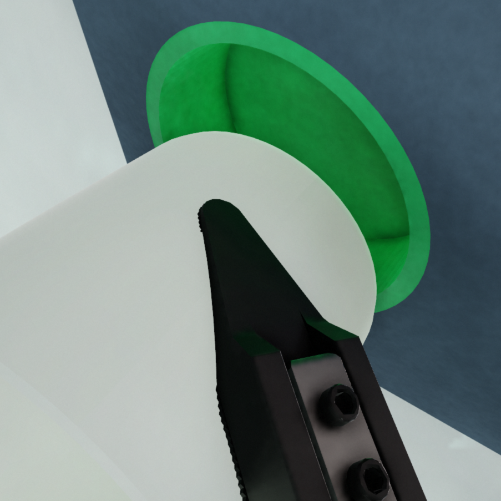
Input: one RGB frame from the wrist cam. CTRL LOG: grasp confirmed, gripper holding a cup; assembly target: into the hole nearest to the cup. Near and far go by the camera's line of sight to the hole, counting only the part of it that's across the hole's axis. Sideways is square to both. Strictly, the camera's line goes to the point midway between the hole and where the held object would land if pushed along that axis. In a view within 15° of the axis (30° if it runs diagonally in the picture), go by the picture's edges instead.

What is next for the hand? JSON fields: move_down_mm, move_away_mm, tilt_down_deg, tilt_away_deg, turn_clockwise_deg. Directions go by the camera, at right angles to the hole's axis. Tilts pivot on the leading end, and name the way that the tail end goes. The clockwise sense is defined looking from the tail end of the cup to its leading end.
{"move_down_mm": -9.0, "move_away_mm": -15.8, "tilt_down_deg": 0, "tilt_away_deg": 13, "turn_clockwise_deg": 0}
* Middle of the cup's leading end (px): (249, 255)
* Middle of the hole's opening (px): (270, 188)
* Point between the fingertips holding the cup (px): (149, 280)
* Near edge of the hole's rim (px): (347, 105)
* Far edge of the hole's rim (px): (222, 240)
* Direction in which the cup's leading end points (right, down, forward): [0.48, -0.50, 0.72]
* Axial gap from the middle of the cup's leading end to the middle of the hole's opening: 9.7 mm
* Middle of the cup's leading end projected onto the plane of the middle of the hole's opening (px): (270, 234)
